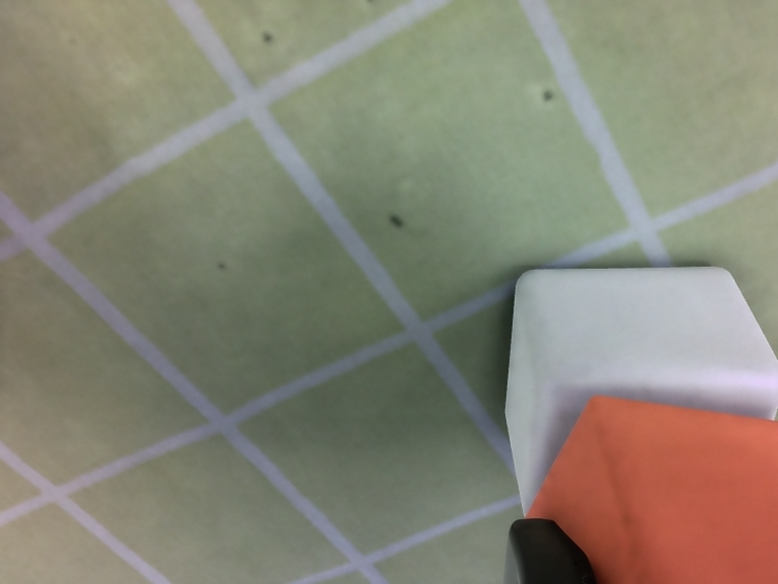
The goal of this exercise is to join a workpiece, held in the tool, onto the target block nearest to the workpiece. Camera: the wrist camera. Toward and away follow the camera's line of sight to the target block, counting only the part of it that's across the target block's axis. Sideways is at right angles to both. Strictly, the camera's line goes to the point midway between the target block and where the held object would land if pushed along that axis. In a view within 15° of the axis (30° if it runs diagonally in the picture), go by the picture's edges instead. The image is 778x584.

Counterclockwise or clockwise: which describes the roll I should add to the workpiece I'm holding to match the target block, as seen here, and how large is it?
Counterclockwise, 14°.
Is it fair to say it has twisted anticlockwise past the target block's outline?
No
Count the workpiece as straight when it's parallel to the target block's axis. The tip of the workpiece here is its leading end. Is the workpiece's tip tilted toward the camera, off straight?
Yes.
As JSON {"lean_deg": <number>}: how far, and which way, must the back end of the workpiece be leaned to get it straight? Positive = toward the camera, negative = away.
{"lean_deg": 5}
